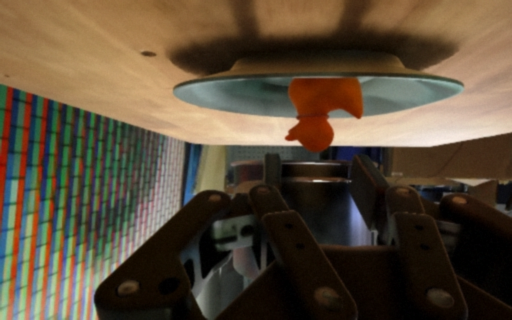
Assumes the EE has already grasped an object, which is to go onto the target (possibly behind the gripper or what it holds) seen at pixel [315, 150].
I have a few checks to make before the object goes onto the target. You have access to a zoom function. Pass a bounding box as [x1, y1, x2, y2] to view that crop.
[230, 90, 430, 290]
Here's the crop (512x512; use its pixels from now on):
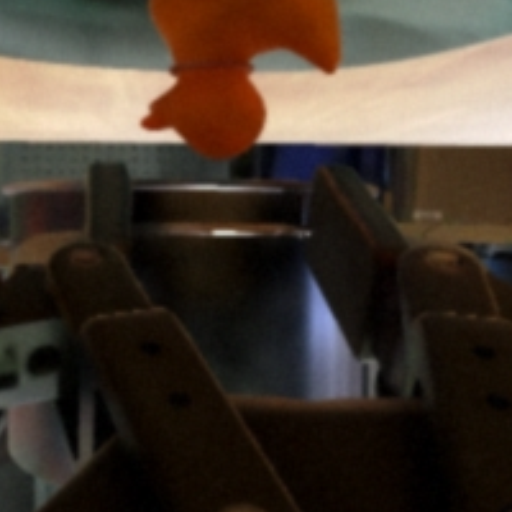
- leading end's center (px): (184, 187)
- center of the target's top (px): (219, 154)
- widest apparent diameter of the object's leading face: 377 px
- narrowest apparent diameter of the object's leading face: 19 px
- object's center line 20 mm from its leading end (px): (184, 263)
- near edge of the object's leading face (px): (179, 176)
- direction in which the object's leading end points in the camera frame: [0.01, -1.00, 0.06]
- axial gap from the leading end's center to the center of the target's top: 9 mm
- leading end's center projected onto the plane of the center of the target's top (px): (184, 154)
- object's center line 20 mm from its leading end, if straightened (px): (183, 263)
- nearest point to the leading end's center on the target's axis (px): (219, 187)
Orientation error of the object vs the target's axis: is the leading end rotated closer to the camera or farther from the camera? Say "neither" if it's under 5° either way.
neither
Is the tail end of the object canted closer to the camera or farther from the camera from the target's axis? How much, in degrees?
1° closer
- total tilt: 1°
